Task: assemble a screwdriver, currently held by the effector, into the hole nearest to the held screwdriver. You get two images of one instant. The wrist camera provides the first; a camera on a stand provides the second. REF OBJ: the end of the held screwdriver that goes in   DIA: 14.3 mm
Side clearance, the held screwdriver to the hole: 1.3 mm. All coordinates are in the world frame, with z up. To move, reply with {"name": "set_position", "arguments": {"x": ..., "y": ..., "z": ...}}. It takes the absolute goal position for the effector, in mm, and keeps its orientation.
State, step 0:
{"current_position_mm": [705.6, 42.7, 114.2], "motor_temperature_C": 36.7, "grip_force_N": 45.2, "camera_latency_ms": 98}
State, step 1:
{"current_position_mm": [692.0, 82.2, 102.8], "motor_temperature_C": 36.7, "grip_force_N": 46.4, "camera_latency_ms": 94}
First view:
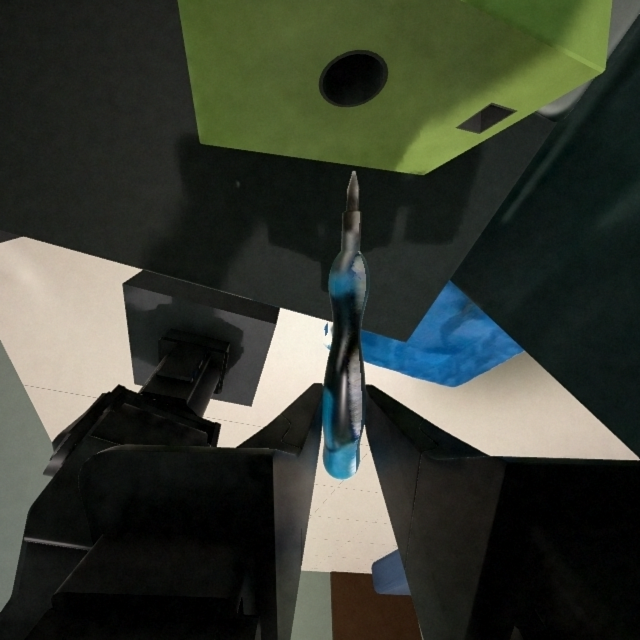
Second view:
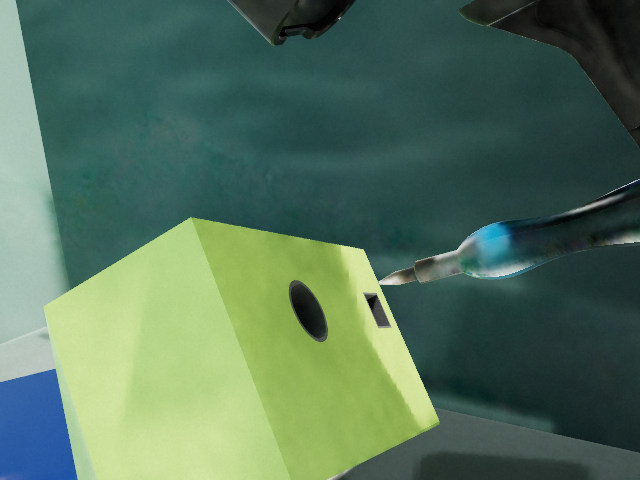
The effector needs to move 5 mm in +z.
{"name": "set_position", "arguments": {"x": 692.0, "y": 82.2, "z": 107.8}}
